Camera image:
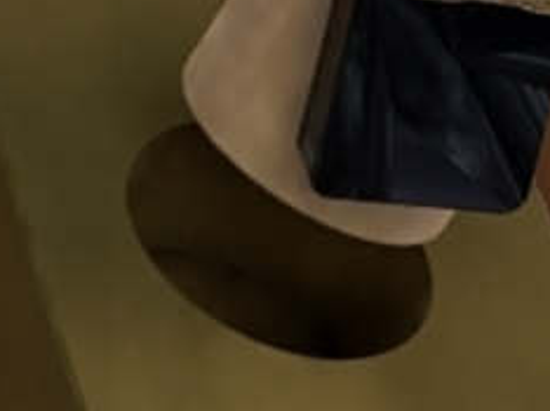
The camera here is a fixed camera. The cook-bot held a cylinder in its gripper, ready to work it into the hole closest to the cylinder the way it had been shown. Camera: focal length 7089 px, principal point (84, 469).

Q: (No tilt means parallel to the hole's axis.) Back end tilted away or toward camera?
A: away

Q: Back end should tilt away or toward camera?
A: toward

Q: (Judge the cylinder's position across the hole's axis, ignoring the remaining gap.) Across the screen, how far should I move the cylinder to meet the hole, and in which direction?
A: 1 mm to the right

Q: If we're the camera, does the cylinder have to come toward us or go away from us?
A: toward us

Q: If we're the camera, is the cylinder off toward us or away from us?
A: away from us

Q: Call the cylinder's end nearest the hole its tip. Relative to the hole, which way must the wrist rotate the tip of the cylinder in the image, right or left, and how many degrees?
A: Right, 5 degrees
